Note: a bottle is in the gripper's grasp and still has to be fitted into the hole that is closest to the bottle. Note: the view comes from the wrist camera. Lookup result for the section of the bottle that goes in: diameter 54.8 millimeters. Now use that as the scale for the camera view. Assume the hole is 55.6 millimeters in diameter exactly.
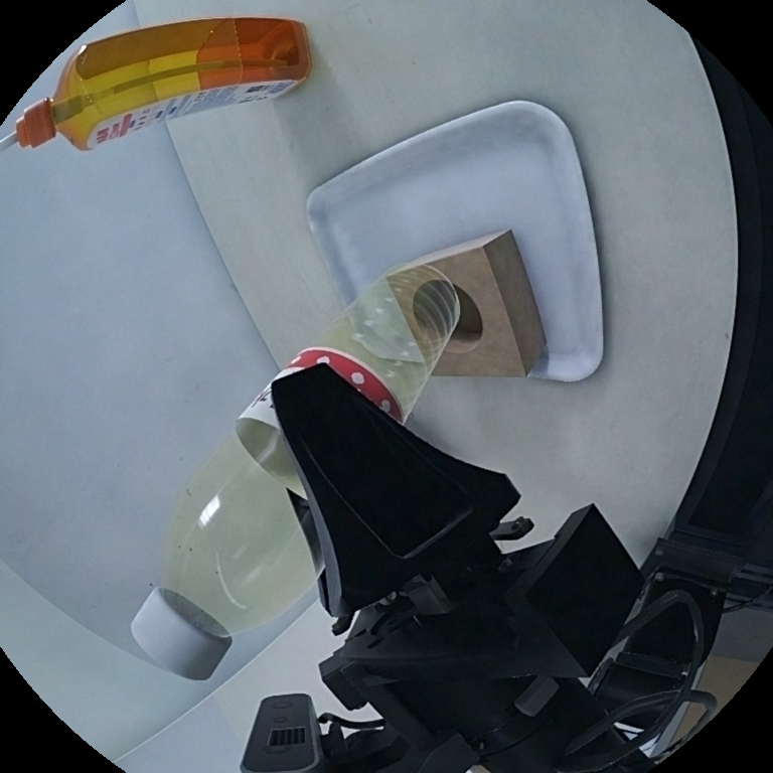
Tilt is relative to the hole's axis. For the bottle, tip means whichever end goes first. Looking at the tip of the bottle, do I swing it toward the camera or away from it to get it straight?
Toward
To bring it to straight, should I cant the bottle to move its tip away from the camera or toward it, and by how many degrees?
Tip toward the camera, 10°
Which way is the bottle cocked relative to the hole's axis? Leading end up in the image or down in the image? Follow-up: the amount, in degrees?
Up, 11°
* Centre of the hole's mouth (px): (445, 318)
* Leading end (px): (423, 295)
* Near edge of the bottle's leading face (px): (446, 275)
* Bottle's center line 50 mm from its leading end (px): (390, 337)
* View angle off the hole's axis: 43°
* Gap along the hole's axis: 9.9 mm
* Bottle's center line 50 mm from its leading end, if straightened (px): (370, 332)
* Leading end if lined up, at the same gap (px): (438, 324)
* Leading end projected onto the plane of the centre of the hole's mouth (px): (431, 289)
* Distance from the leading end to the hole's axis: 21.7 mm
